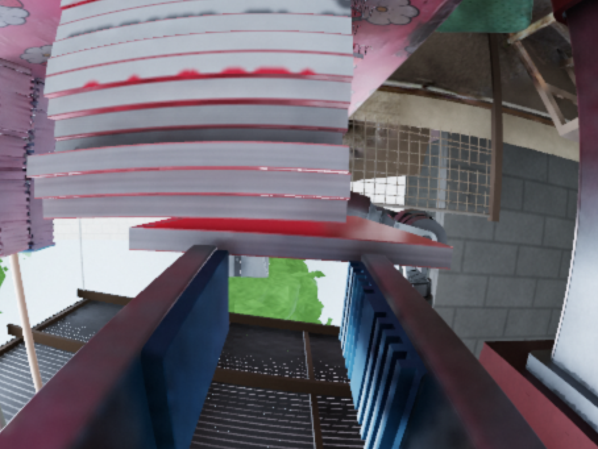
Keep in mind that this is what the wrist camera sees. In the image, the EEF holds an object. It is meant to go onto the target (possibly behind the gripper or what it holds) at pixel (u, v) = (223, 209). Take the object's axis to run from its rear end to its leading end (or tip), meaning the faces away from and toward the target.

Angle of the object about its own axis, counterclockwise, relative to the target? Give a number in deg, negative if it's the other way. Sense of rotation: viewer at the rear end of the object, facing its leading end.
0

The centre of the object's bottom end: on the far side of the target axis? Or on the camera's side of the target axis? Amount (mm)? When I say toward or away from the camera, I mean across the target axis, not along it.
Hard to tell from this view: probably between 11.0 mm to the camera's side and 12.0 mm to the far side. I'd look again from closer, or from another side.

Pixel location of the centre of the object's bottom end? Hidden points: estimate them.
(289, 217)

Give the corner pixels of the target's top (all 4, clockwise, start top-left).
(41, 220), (177, 204), (312, 208), (347, 225)

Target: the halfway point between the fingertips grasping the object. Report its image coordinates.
(286, 295)

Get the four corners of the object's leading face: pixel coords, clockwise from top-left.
(128, 227), (220, 207), (356, 216), (453, 247)

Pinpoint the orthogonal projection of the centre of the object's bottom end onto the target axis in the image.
(223, 215)

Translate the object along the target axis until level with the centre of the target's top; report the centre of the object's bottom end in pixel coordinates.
(290, 211)

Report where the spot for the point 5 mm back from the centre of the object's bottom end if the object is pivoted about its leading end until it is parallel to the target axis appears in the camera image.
(289, 229)
